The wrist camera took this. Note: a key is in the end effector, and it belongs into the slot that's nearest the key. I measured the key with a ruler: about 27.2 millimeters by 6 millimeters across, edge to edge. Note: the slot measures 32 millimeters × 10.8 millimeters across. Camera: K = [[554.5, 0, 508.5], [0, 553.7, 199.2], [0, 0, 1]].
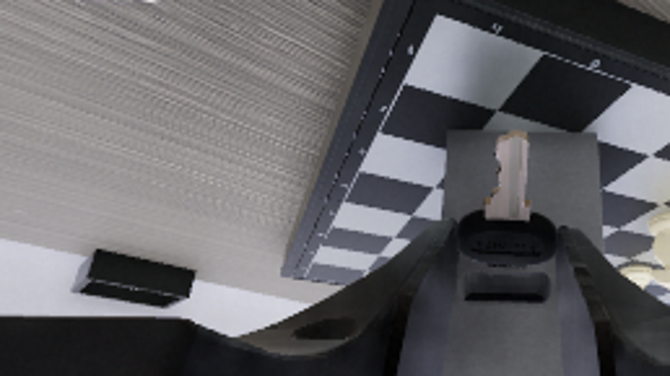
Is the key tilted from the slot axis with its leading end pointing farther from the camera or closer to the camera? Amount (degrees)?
1 degree closer
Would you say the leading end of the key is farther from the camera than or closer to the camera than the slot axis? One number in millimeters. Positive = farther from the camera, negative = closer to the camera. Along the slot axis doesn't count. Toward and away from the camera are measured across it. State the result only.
-1.9
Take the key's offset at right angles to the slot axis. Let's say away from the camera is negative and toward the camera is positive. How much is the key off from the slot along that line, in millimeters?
+1.9 mm
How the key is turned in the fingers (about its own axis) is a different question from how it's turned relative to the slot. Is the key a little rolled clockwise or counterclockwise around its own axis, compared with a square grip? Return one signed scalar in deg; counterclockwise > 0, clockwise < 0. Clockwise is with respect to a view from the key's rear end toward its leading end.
-2
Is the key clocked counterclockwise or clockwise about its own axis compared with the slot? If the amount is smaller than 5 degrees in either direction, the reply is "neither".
neither
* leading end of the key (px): [506, 258]
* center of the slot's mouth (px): [504, 286]
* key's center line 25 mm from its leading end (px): [507, 222]
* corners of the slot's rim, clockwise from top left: [458, 270], [550, 272], [551, 302], [456, 300]
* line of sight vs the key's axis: 21 degrees
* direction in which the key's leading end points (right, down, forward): [-0.01, 0.46, 0.89]
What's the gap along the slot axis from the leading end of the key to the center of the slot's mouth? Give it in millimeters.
Can't tell exactly at this size: probably 22 to 43 mm. A closer look would settle it.
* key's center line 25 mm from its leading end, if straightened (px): [507, 224]
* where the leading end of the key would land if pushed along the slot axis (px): [505, 291]
